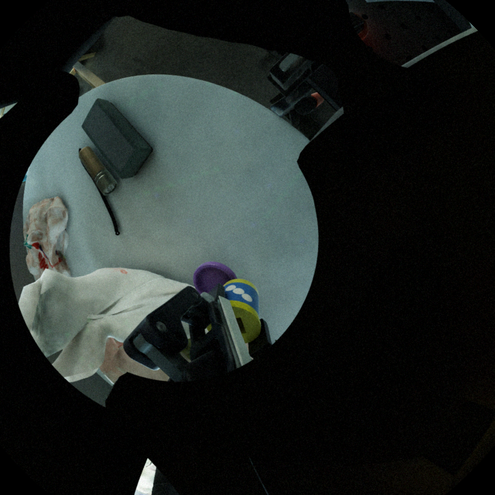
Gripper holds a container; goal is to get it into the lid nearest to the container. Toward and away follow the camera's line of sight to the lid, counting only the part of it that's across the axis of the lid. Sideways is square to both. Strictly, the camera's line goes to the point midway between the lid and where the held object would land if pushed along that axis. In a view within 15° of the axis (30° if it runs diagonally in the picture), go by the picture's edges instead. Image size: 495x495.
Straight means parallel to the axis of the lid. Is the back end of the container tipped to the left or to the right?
right
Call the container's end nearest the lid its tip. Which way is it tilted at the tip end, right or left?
left
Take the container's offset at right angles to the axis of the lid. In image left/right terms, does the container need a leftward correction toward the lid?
Yes
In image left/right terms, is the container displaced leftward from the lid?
No
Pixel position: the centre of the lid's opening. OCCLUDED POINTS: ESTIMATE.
(214, 285)
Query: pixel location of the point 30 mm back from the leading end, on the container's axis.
(236, 312)
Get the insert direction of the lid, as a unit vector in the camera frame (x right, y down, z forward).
[0.23, -0.38, 0.90]
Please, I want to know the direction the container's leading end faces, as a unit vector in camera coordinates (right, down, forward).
[0.09, -0.41, 0.91]
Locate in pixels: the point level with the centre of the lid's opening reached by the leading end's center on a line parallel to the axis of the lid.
(241, 290)
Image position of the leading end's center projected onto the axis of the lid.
(212, 287)
